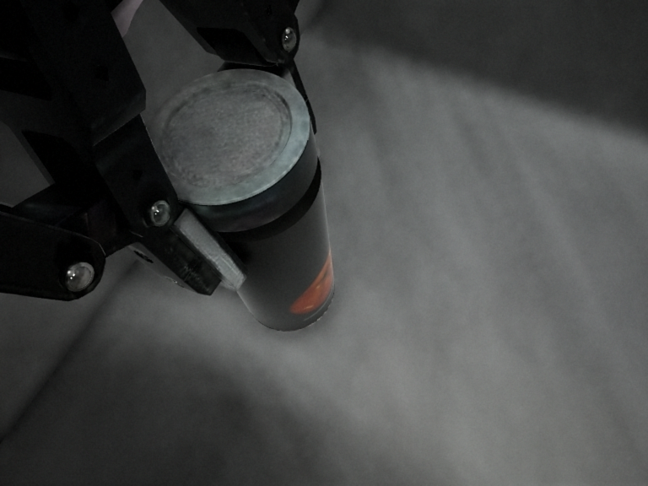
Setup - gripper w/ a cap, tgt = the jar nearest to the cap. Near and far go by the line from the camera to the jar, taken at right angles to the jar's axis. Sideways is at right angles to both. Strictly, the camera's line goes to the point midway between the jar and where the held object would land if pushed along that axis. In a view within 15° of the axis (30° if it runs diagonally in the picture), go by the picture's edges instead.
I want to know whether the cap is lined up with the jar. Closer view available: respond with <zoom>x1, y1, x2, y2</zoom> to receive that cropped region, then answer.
<zoom>90, 20, 380, 310</zoom>
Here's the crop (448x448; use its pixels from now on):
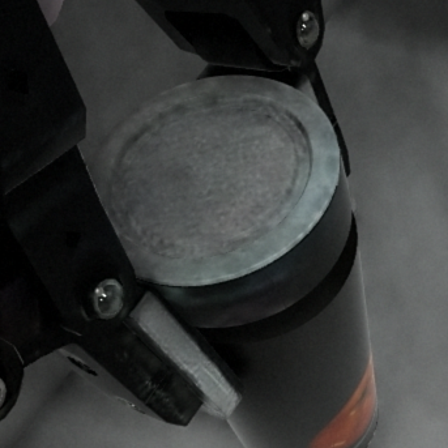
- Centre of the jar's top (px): [245, 242]
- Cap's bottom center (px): [231, 221]
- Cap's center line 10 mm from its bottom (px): [213, 182]
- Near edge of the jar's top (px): [280, 336]
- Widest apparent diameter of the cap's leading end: 244 px
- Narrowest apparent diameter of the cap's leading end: 187 px
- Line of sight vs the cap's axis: 41°
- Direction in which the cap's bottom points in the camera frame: [0.13, 0.46, 0.88]
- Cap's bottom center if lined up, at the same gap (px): [234, 213]

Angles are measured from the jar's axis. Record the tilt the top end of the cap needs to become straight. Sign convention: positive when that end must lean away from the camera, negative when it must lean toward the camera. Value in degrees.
-3°

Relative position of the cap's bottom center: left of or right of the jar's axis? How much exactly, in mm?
1 mm left

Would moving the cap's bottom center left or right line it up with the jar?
Right

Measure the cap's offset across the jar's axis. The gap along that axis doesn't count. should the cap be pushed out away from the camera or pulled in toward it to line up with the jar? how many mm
pushed out away from the camera, 1 mm

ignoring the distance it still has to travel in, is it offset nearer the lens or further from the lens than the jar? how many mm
nearer the lens, 1 mm
